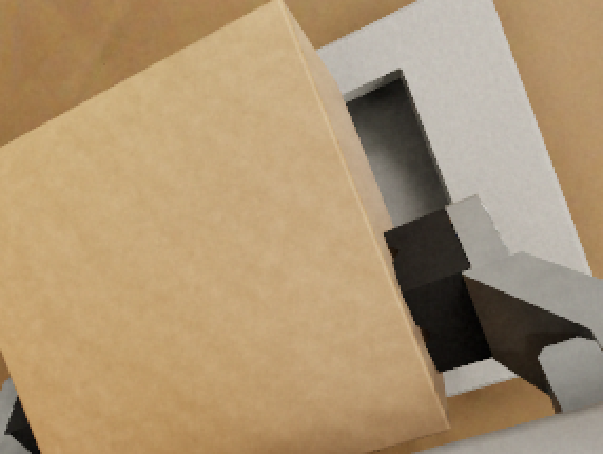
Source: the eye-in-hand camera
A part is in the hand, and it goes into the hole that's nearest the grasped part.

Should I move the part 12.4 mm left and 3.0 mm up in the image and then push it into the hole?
No. That move goes the wrong way. Tilt the part's tail end 2° right and 5° down in the image, pivoting on its leading end. Move the part 12.4 mm right and 3.0 mm up in the image. Then push it straight in.
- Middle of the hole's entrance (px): (324, 241)
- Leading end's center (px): (262, 261)
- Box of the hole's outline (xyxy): [168, 67, 495, 390]
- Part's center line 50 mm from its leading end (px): (188, 286)
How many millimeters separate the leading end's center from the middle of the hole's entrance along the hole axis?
Can't tell exactly when looking along the axis: probably 7 to 25 mm. A look from the side would settle it.
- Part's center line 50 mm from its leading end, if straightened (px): (198, 314)
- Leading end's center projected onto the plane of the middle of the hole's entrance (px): (273, 252)
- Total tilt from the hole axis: 5°
